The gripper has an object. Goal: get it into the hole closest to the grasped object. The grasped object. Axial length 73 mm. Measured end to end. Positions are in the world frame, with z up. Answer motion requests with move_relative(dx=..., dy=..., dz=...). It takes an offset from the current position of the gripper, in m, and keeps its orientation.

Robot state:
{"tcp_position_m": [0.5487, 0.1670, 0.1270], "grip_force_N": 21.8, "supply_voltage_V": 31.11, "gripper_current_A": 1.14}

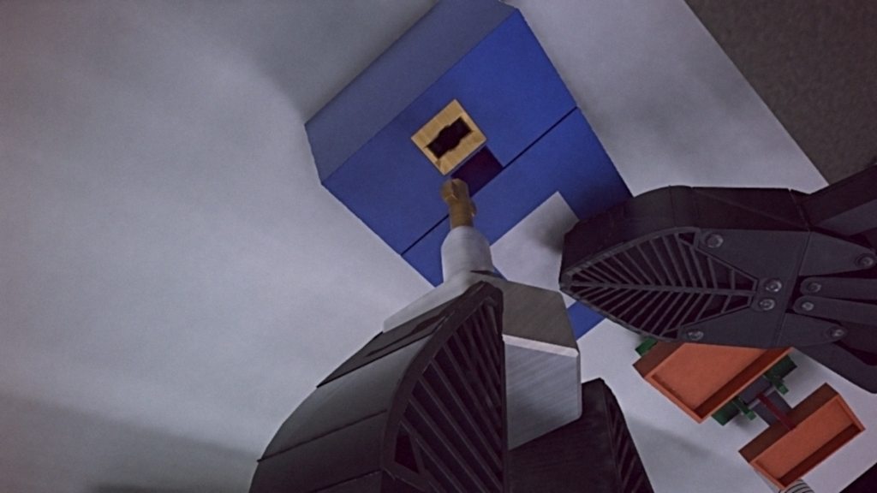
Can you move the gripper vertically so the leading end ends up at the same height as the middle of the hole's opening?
move_relative(dx=0.0000, dy=0.0000, dz=-0.0180)
